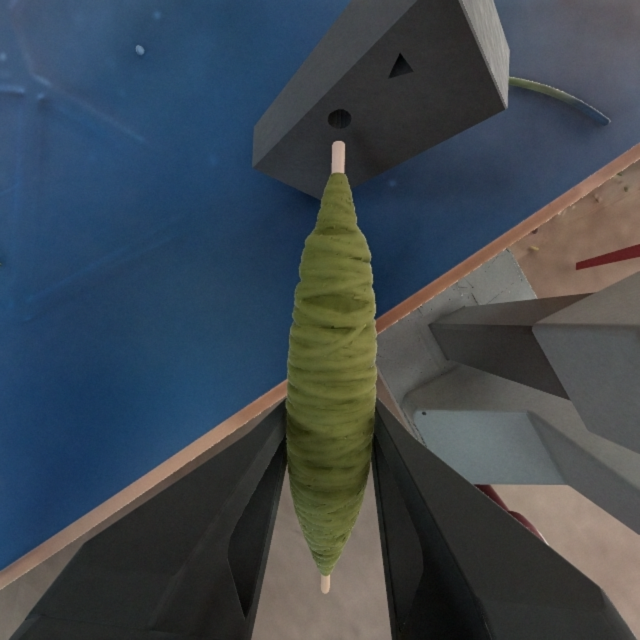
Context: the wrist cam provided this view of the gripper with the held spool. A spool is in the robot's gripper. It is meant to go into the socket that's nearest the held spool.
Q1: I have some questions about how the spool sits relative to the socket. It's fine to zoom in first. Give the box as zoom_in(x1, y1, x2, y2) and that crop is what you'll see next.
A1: zoom_in(250, 50, 440, 240)
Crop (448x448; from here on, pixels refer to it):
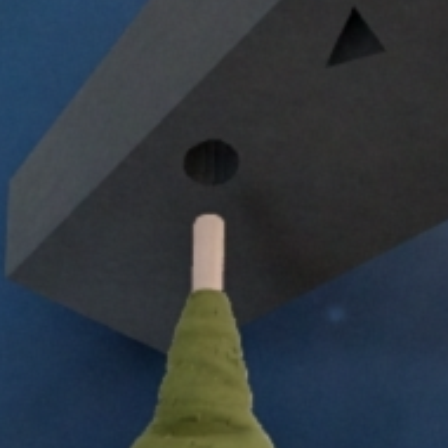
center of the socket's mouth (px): (211, 163)
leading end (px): (209, 220)
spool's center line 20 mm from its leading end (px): (204, 369)
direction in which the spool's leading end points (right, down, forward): [0.02, -0.98, -0.19]
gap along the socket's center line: 10.6 mm
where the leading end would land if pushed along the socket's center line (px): (212, 146)
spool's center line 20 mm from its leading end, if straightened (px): (203, 359)
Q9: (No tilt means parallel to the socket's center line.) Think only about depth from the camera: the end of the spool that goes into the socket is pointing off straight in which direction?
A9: Toward the camera
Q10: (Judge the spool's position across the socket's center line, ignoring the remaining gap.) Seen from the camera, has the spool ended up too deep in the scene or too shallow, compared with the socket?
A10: Too shallow
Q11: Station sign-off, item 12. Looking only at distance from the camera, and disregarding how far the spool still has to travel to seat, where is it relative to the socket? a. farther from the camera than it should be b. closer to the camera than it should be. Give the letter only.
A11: b
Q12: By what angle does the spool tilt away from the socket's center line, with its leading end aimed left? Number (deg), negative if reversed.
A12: 1
